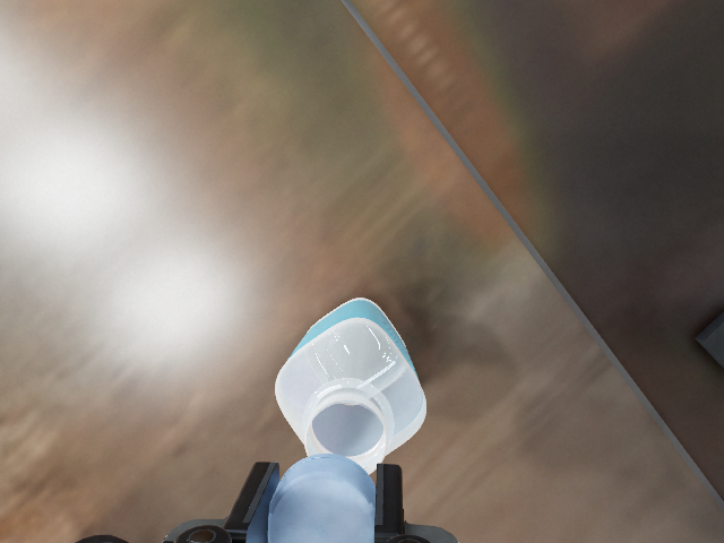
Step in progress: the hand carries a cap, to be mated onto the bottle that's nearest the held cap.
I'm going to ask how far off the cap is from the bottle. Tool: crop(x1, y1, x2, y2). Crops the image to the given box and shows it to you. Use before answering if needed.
crop(210, 283, 470, 543)
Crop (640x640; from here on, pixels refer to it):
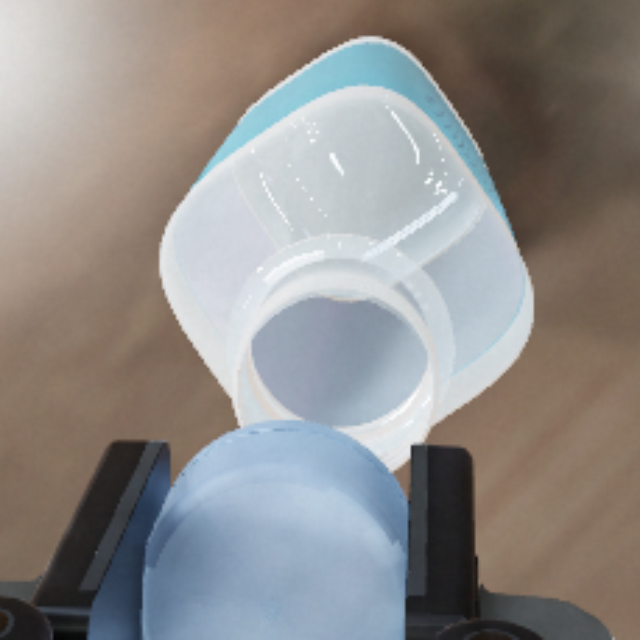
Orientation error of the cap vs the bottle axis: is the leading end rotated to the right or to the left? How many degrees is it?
2° right
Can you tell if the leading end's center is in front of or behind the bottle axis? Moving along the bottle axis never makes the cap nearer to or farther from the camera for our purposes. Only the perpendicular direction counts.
Behind
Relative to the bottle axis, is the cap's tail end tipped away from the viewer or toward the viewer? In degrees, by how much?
4° toward
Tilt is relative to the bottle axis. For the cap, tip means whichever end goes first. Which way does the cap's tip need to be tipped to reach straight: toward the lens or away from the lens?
Toward the lens, by 4°.
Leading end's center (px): [287, 548]
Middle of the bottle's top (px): [335, 389]
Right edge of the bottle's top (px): [439, 403]
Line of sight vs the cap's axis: 23°
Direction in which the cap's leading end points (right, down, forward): [0.03, 0.02, 1.00]
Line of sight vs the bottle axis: 20°
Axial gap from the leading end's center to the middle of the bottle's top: 14.7 mm
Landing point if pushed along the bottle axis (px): [296, 494]
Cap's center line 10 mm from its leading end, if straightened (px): [280, 591]
